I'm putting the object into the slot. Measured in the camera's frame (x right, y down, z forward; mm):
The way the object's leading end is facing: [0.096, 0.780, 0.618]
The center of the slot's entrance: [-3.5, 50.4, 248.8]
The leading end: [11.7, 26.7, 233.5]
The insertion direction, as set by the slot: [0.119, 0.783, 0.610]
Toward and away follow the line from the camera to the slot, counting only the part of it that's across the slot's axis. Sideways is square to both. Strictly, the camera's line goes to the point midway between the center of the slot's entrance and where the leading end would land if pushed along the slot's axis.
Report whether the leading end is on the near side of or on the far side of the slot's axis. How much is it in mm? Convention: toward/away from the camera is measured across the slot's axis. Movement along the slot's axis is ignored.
0.6 mm to the far side

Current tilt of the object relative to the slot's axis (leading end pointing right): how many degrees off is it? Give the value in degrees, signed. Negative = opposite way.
-1

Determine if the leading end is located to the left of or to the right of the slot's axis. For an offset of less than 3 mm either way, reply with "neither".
right

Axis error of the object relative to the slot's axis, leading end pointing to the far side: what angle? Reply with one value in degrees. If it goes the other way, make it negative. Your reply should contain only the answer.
1
